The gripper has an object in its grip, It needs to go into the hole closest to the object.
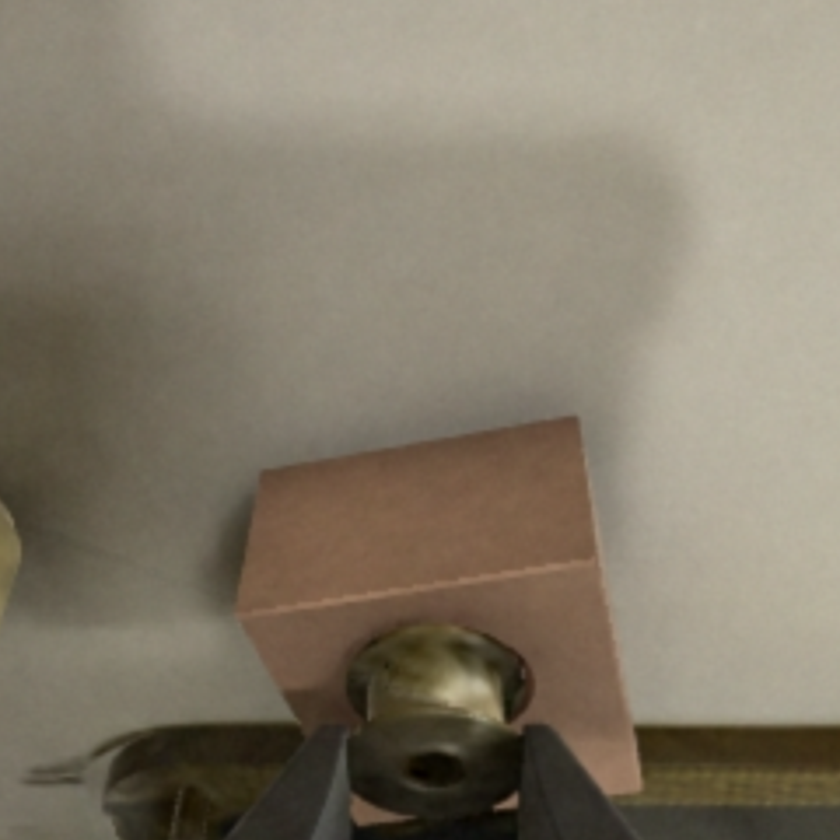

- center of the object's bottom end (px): [435, 682]
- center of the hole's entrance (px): [440, 688]
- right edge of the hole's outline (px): [535, 689]
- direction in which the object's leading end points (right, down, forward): [-0.01, -0.69, 0.72]
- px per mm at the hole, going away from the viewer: 5.0
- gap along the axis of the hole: 2.7 mm
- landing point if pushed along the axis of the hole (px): [435, 663]
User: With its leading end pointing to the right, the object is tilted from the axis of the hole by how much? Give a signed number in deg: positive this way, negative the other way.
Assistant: 0
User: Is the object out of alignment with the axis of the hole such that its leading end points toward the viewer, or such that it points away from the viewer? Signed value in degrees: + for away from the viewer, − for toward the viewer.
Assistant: 1
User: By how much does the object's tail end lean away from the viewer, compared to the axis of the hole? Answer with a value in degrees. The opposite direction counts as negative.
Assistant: -1
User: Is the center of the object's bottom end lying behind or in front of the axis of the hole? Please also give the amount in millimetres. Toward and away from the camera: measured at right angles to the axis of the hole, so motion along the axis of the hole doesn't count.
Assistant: 5.0 mm in front
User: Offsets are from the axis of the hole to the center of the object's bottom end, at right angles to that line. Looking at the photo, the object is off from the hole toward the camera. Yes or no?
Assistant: Yes
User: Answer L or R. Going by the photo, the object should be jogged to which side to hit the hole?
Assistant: R
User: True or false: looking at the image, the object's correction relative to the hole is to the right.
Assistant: True
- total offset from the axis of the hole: 5.0 mm
